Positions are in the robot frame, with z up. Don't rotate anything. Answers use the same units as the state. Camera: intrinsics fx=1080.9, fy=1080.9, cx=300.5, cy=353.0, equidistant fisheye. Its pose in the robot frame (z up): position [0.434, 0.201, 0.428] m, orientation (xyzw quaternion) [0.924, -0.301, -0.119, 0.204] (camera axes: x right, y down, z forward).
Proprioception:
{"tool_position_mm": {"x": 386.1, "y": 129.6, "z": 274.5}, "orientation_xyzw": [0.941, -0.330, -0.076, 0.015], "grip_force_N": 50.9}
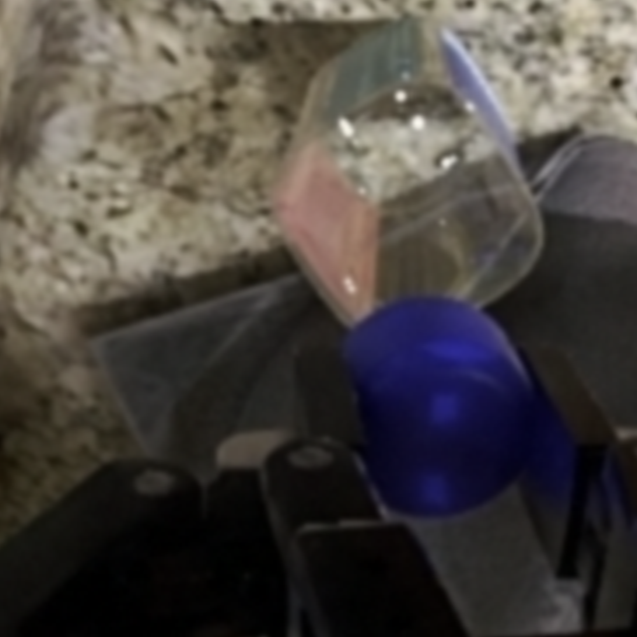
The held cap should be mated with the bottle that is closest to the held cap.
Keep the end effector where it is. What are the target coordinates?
{"x": 386.1, "y": 129.6, "z": 274.5}
